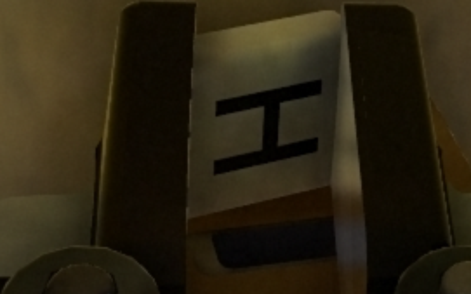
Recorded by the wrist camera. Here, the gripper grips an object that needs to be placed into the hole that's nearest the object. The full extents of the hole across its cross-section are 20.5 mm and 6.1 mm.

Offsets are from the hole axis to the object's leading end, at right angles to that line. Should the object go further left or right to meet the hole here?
right

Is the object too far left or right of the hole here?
left

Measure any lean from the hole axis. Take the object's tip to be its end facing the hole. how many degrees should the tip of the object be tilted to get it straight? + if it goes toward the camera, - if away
+4°

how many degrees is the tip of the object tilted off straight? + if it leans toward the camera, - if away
-4°

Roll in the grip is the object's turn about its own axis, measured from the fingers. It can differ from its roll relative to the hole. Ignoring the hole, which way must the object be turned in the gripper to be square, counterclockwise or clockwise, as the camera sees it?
It must be turned clockwise in the gripper.

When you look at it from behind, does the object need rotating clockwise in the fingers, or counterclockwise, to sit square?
clockwise

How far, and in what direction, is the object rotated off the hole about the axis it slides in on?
10 degrees counterclockwise

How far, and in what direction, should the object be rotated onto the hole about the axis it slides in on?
10 degrees clockwise
